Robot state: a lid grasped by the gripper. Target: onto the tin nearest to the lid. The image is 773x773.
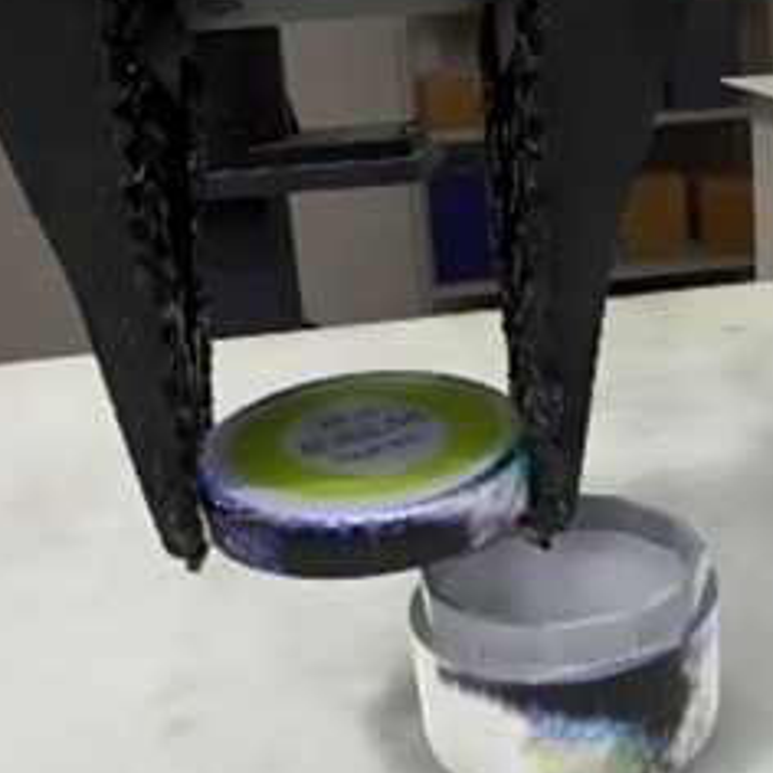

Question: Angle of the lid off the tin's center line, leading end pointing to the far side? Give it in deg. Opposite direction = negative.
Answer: 4
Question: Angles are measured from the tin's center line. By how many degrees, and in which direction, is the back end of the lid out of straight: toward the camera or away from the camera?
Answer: 4°, toward the camera
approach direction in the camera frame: [0.07, 0.96, 0.29]
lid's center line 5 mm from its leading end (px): (362, 450)
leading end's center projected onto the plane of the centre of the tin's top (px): (379, 571)
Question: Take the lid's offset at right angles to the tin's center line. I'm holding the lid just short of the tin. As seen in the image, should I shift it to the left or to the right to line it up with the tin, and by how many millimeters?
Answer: To the right, 23 mm
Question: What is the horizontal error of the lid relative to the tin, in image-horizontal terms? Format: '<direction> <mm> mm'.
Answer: left 23 mm
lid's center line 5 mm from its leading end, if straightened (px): (361, 448)
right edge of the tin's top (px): (702, 535)
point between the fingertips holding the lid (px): (371, 546)
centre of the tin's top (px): (561, 553)
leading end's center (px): (367, 487)
